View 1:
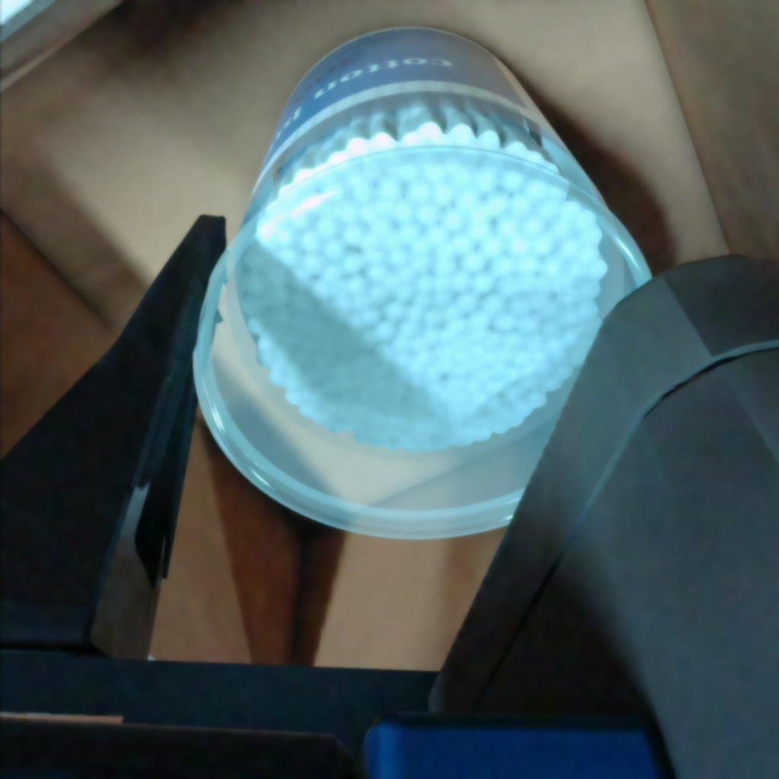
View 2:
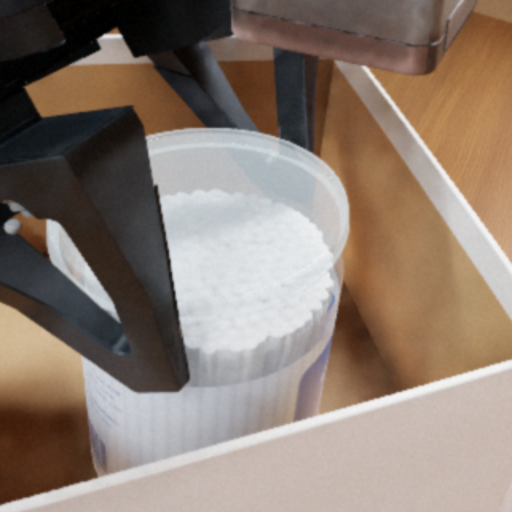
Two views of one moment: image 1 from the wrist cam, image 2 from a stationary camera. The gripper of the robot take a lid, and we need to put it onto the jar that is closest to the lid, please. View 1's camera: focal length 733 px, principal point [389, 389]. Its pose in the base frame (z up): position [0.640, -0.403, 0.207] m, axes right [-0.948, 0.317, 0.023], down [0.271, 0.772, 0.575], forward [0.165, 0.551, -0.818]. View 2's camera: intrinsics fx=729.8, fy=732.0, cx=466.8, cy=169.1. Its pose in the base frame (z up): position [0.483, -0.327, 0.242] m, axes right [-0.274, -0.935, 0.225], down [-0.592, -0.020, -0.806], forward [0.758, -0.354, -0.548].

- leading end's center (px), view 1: [427, 368]
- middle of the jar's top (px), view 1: [425, 311]
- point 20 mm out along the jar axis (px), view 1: [432, 369]
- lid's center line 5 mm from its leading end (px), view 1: [428, 385]
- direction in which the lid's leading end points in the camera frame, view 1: [-0.03, -0.63, 0.77]
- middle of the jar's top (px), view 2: [216, 260]
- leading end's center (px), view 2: [207, 219]
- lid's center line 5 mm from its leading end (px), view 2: [206, 205]
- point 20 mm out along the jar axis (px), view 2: [219, 208]
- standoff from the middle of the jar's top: 14.6 mm
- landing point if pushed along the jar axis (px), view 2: [206, 257]
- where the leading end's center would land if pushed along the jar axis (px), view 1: [422, 326]

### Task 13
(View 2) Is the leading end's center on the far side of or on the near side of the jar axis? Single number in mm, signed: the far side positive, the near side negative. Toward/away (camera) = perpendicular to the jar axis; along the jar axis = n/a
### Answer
1.4

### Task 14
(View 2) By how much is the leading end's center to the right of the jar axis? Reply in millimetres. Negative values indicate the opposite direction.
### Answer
-3.1

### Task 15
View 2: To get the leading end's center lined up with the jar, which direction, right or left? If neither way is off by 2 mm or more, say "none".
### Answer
right

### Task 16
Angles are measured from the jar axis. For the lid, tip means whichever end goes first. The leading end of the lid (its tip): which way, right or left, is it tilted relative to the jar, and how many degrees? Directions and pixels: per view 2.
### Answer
Right, 4°

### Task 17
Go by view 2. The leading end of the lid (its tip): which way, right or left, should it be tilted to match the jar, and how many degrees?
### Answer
Left, 4°
